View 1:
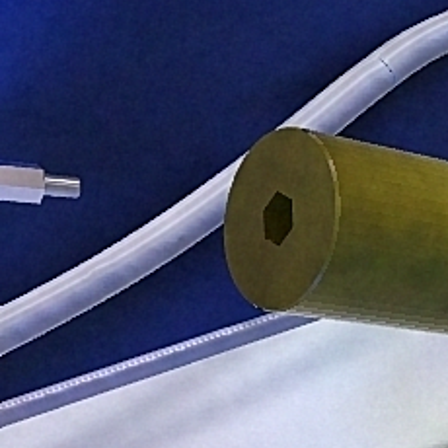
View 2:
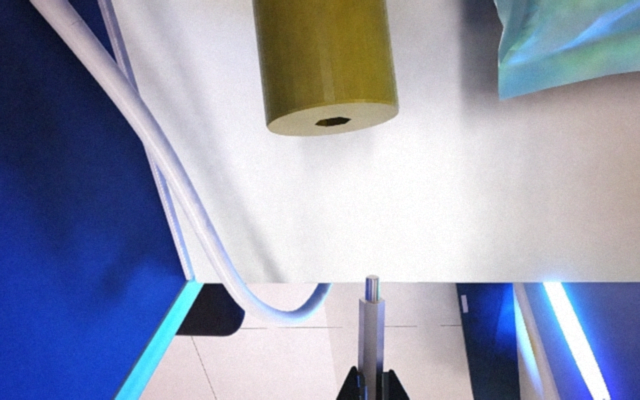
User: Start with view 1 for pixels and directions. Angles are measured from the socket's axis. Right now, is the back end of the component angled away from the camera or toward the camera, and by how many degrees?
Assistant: Away from the camera, 10 degrees
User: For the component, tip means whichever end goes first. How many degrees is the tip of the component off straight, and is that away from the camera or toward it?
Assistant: 10°, toward the camera
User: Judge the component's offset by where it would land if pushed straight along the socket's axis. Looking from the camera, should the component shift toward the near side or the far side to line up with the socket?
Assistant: Far side
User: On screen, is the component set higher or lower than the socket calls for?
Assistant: lower
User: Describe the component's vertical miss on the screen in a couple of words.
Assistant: Too far down
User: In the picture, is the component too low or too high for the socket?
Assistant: It's too low in the picture.
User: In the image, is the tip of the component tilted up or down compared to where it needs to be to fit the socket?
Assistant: up
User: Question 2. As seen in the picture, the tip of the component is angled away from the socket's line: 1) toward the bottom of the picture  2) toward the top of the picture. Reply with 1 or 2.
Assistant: 2
